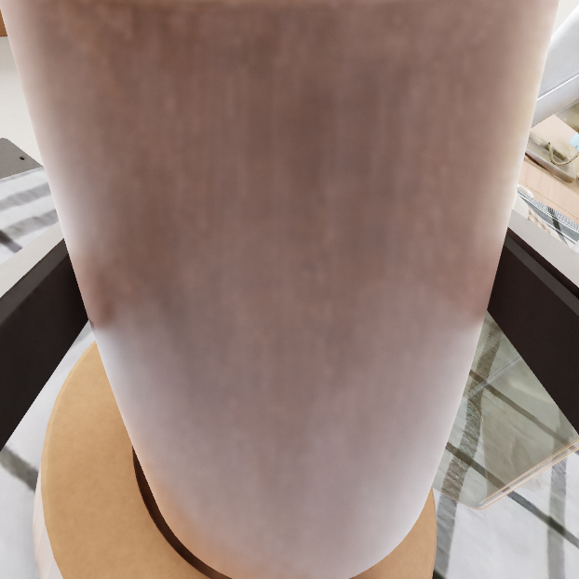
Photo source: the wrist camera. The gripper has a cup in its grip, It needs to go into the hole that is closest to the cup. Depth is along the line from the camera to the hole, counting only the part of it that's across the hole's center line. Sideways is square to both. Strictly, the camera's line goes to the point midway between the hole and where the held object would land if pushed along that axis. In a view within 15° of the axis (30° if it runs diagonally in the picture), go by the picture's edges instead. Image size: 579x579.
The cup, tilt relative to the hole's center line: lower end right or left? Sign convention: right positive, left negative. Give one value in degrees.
20
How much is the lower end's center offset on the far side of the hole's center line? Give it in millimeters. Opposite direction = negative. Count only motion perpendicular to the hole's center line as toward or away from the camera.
-5
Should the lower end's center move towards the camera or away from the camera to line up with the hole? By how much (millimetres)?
5 mm away
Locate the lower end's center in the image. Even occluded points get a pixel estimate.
(289, 427)
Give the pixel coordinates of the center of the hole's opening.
(266, 441)
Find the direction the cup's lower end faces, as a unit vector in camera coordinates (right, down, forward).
[0.02, 0.73, 0.68]
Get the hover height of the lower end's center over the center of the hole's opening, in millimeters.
19
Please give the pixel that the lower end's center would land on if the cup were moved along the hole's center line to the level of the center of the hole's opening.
(262, 457)
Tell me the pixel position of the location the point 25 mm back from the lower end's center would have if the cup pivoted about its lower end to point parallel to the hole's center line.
(333, 377)
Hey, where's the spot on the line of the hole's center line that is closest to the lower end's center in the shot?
(292, 411)
